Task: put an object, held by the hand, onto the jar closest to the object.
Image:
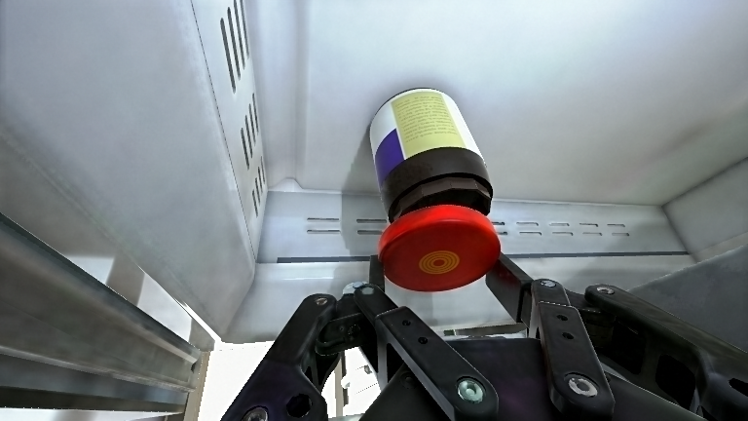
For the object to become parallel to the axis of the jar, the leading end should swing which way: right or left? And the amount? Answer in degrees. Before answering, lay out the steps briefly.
Leading end at (435, 246)
10 mm back along its center line: (438, 261)
If it were straight, that would be at (439, 262)
The difference has a component of 0.7 px left
At about 1.91 px/mm, that's 0.7 / 1.91 = 0.4 mm
Its back end leans asin(0.4 / 10) = 2° that way, so its leading end points right
=> left, 2°
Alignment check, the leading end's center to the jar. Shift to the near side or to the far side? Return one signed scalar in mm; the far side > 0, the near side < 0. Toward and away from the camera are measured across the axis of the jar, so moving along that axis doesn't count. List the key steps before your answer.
Leading end at (435, 246), jar at (442, 219)
Gap along the axis ≈ 17.4 mm
Pushed straight on, it lands at (428, 220)
Its miss has a component of 2.8 px to the near side
Scale that way ≈ 0.85 px/mm
Offset = 2.8 / 0.85 = 3.3 mm
=> 3.3
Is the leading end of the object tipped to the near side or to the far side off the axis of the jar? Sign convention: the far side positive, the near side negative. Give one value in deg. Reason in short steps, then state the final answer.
If it were straight, the object would be seen about 65° from end-on
It's seen about 53° from end-on
Its back end leans 65 - 53 = 12° to the near side, so its leading end points to the far side
=> 12
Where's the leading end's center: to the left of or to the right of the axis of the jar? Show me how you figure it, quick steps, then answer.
Leading end at (435, 246), jar at (442, 219)
Gap along the axis ≈ 17.4 mm
Pushed straight on, it lands at (428, 220)
Its miss has a component of 14.6 px left
Scale that way ≈ 1.72 px/mm
Offset = 14.6 / 1.72 = 8.5 mm
=> left
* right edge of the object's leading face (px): (495, 232)
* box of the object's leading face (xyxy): [377, 204, 495, 277]
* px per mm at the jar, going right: 1.7
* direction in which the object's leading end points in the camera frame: [-0.02, -0.70, 0.72]
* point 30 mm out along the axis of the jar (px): (457, 265)
